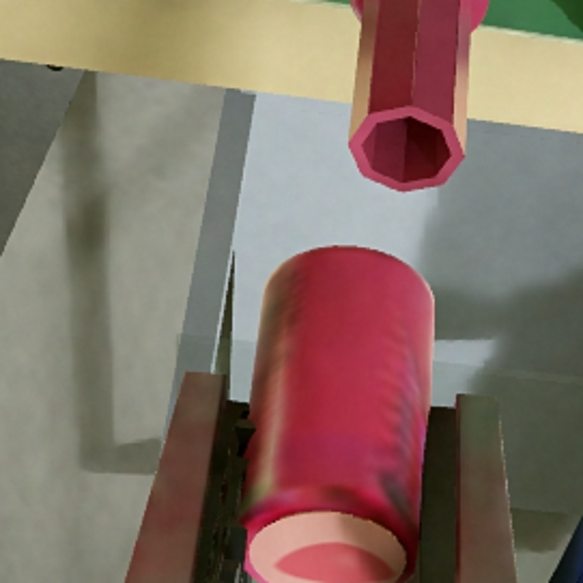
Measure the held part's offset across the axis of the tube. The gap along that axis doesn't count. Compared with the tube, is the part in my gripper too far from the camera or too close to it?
It's too close to the camera.

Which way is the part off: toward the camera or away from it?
Toward the camera, 4.0 mm.

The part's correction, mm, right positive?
4.6 mm
